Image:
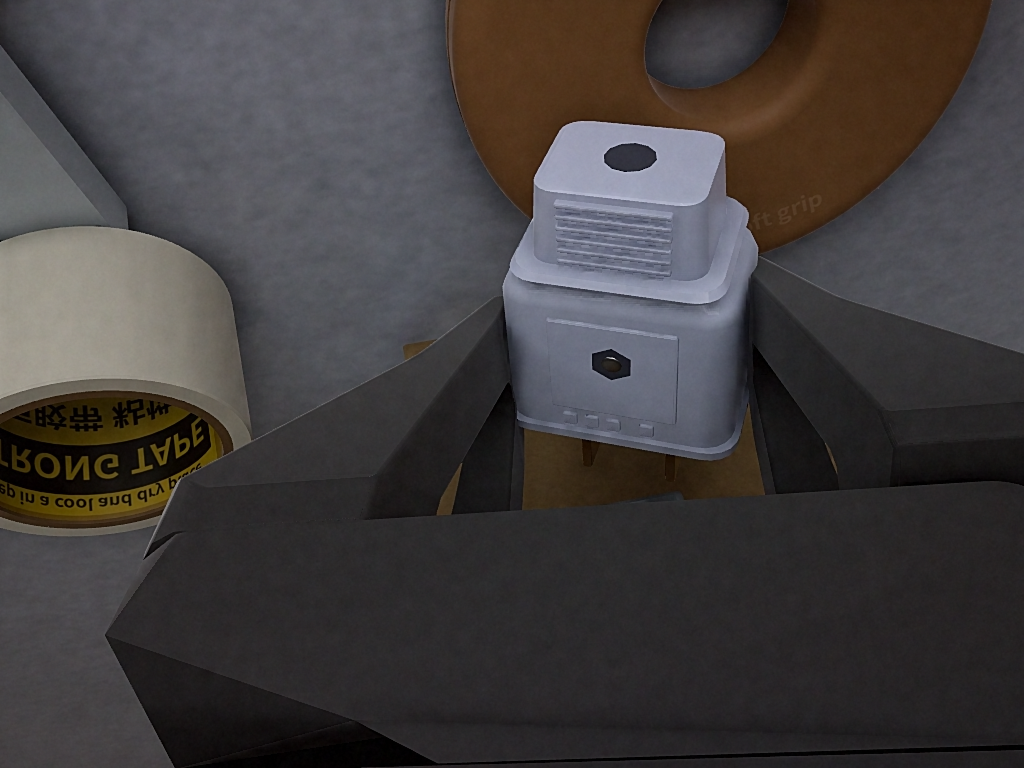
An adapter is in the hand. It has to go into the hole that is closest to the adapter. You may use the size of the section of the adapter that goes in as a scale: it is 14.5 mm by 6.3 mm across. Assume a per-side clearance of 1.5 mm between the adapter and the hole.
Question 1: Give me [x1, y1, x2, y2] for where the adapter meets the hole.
[310, 90, 860, 640]
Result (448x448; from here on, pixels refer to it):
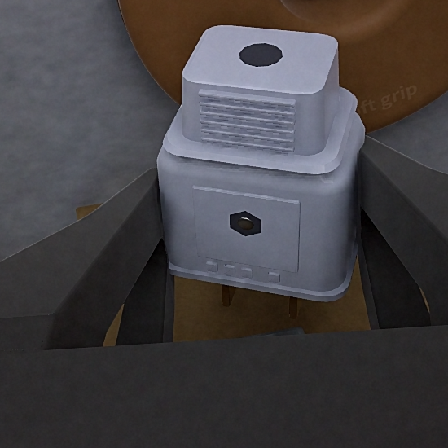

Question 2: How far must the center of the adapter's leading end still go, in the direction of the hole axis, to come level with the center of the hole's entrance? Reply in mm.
11.6 mm

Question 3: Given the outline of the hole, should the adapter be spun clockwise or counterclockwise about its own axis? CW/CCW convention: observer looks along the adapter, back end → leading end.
Counterclockwise

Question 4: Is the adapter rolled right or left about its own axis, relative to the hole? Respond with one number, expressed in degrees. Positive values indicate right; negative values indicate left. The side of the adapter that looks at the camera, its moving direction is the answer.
-29

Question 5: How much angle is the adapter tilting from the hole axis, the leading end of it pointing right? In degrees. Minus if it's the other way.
1

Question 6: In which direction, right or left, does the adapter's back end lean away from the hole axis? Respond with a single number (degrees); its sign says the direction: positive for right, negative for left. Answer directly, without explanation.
-1

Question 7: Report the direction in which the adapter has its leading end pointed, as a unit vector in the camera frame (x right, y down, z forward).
[0.08, 0.72, 0.68]

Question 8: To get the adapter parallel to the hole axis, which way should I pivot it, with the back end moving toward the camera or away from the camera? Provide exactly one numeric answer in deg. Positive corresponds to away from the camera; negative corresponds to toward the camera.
2

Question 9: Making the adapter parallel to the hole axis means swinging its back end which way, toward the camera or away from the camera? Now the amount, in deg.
2 degrees away

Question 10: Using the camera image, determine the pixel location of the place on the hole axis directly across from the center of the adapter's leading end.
(261, 314)

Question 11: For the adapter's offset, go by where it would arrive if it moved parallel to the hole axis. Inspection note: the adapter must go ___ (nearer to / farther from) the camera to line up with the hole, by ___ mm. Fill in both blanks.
Nearer to, 3.2 mm

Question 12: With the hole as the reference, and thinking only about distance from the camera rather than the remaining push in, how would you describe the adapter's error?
Further from the camera than the target

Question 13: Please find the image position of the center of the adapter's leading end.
(262, 301)

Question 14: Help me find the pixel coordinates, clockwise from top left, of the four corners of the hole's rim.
(212, 345), (297, 329), (311, 363), (223, 380)

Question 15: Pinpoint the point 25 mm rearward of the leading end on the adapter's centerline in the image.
(261, 204)

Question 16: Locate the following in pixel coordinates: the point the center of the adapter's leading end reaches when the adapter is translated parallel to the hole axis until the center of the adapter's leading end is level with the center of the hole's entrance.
(262, 342)

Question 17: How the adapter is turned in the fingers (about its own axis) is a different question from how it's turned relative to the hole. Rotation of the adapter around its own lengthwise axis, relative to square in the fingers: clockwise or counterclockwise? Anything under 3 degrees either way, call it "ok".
Clockwise

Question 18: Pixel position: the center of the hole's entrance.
(261, 354)

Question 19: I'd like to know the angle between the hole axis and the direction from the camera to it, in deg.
40

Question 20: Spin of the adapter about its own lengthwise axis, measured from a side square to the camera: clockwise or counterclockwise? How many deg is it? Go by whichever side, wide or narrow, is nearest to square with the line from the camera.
14 degrees clockwise

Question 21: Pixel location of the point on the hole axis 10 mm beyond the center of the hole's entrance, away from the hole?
(261, 320)
